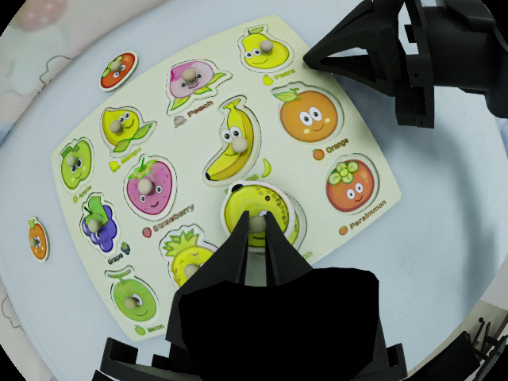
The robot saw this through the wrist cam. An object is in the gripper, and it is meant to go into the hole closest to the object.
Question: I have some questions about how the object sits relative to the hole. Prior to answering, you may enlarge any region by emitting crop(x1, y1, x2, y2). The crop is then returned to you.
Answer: crop(170, 120, 340, 290)
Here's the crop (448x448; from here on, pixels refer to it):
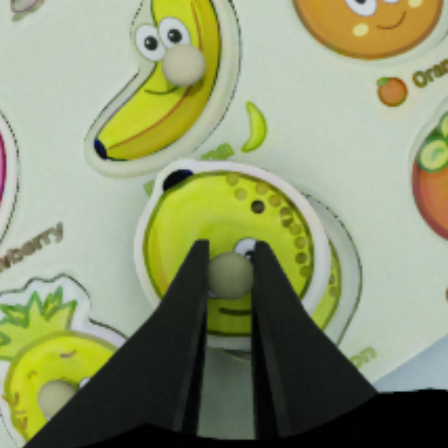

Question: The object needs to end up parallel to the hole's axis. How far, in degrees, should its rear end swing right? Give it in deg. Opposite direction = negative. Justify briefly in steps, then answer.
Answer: Leading end at [231, 257]
10 mm back along its center line: [231, 271]
If it were straight, that would be at [233, 261]
The difference has a component of 1.2 px left
At about 4.14 px/mm, that's 1.2 / 4.14 = 0.3 mm
Its rear end leans asin(0.3 / 10) = 2° that way, so its leading end points right
So: 2

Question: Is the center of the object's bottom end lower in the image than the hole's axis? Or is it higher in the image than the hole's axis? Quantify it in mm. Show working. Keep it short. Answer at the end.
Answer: Leading end at [231, 257], hole at [272, 277]
Gap along the axis ≈ 9.7 mm
Pushed straight in, it lands at [230, 255]
Its miss has a component of 23.1 px up in the image
Scale that way ≈ 3.57 px/mm
Offset = 23.1 / 3.57 = 6.5 mm
So: 6.5 mm higher

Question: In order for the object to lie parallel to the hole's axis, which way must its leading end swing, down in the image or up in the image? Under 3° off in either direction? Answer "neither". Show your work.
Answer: Leading end at [231, 257]
10 mm back along its center line: [231, 271]
If it were straight, that would be at [233, 261]
The difference has a component of 11.1 px down in the image
At about 4.11 px/mm, that's 11.1 / 4.11 = 2.7 mm
Its rear end leans asin(2.7 / 10) = 16° that way, so its leading end points up in the image
So: down

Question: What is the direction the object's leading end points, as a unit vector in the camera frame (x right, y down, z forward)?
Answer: [0.02, -0.22, 0.98]

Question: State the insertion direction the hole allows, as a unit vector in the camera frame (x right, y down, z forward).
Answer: [-0.01, 0.05, 1.00]

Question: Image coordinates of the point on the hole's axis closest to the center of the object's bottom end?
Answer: [276, 282]

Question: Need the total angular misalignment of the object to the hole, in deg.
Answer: 16
